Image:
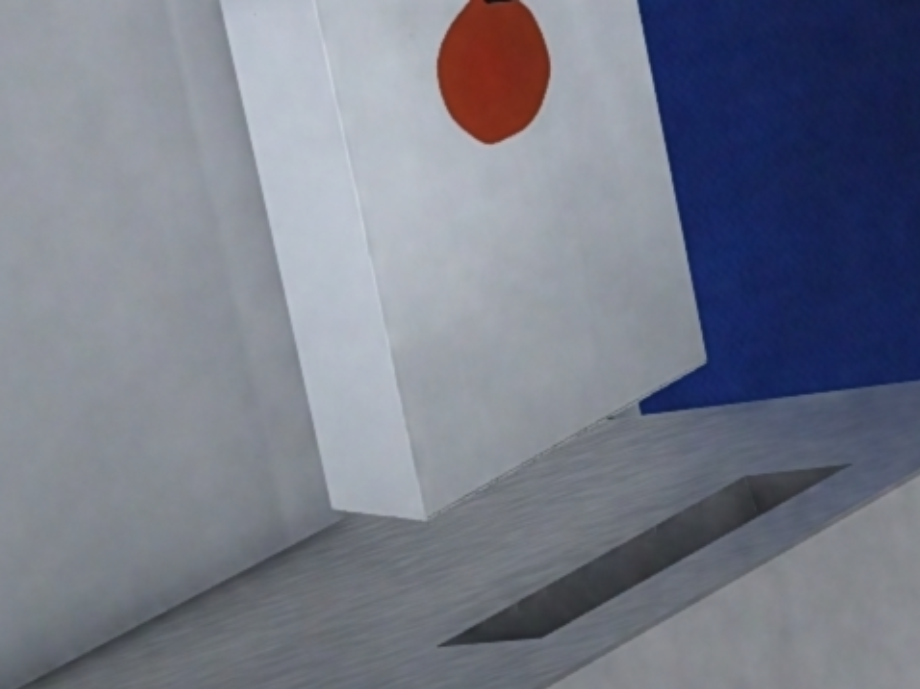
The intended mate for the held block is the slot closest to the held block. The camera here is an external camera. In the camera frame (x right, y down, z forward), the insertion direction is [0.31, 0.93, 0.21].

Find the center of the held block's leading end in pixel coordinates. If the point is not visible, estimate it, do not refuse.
[523, 435]
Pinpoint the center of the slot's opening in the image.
[647, 553]
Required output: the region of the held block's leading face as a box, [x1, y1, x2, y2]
[331, 353, 708, 522]
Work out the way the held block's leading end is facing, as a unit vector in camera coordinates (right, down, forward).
[0.18, 0.92, 0.34]
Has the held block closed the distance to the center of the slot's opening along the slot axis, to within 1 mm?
no
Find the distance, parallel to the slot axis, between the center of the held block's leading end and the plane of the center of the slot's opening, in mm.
14.5 mm
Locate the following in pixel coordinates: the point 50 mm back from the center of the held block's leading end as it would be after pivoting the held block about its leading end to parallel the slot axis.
[395, 58]
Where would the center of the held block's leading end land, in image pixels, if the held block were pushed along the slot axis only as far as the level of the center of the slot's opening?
[559, 542]
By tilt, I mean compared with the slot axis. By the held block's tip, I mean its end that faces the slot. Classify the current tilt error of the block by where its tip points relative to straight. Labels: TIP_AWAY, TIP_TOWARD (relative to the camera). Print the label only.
TIP_AWAY
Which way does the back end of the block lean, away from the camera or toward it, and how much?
Toward the camera, 8.4 degrees.
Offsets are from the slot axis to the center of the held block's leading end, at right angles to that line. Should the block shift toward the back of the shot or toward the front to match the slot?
Toward the front
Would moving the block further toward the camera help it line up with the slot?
Yes
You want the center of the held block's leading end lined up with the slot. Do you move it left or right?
right
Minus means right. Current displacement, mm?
9.8 mm
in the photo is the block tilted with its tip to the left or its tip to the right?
left
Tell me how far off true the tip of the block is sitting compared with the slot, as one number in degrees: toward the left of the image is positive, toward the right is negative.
6.6°
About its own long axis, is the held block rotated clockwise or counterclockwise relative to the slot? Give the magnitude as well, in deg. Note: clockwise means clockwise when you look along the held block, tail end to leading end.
counterclockwise, 1.5°
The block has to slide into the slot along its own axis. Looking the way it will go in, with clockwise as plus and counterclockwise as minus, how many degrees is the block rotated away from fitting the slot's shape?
-1.5°
